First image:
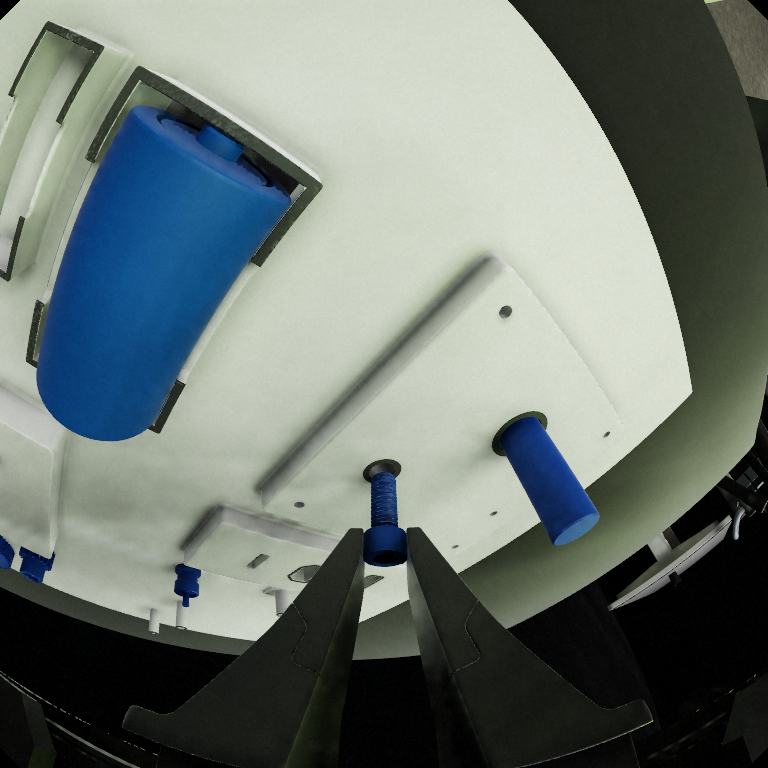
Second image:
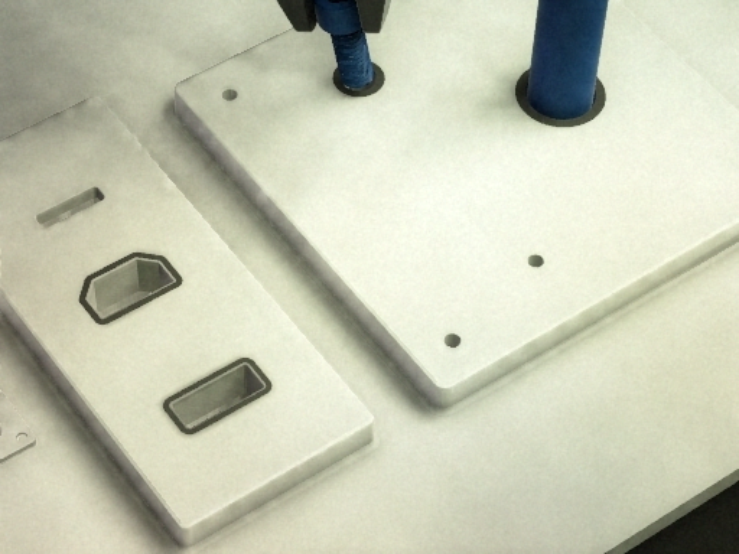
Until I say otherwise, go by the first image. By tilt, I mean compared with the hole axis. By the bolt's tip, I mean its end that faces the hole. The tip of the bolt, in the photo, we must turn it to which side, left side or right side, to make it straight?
left

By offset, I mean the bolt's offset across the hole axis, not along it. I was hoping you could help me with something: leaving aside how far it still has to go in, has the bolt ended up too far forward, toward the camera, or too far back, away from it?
back

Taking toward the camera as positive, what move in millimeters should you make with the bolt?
2 mm
